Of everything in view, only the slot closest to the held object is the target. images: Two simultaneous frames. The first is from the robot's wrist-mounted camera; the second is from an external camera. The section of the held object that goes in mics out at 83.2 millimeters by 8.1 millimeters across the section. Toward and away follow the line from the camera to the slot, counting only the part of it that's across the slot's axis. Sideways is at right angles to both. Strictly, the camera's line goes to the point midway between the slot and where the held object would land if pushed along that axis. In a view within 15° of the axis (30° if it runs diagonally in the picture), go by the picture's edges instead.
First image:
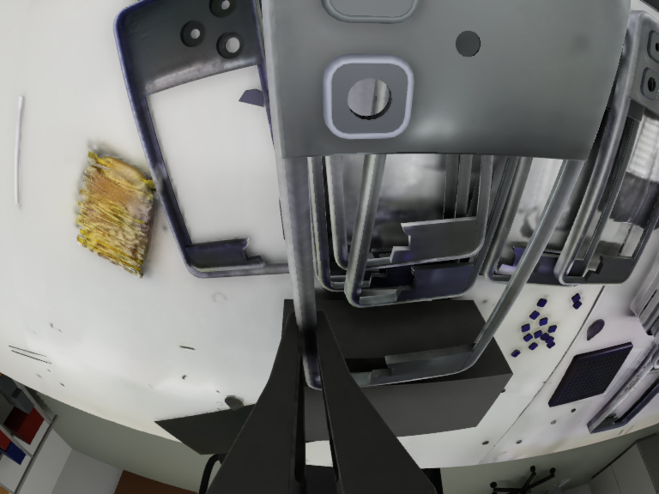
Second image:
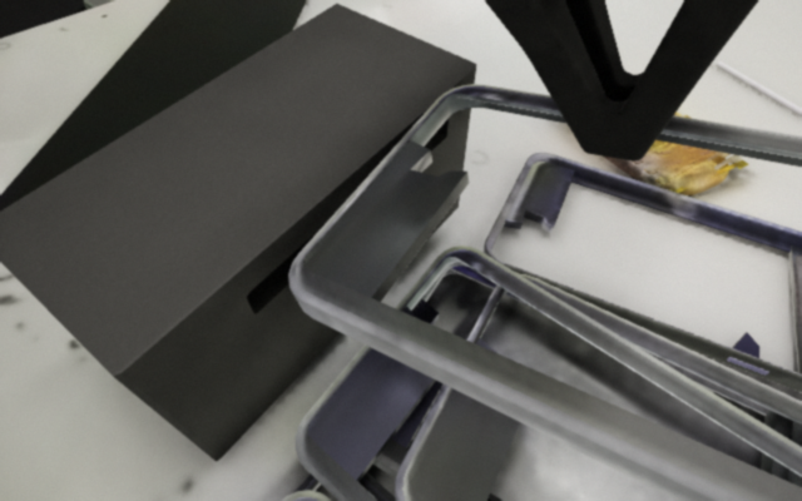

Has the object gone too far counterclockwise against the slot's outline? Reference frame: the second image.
Yes
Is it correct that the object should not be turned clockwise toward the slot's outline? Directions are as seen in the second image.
No
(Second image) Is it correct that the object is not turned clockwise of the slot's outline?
Yes
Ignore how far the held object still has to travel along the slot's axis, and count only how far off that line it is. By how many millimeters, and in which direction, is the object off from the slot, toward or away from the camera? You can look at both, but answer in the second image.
9.4 mm toward the camera
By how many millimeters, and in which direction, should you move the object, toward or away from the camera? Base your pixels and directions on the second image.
9.4 mm away from the camera
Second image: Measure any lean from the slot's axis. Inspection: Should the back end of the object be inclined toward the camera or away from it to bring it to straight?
The back end should be inclined 7° away from the camera.
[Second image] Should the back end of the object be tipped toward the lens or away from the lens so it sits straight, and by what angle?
Away from the lens, 7°
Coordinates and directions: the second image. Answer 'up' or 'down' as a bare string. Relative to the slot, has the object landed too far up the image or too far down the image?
up
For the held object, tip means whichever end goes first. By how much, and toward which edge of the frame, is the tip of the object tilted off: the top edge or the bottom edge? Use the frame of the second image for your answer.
11° toward the bottom edge
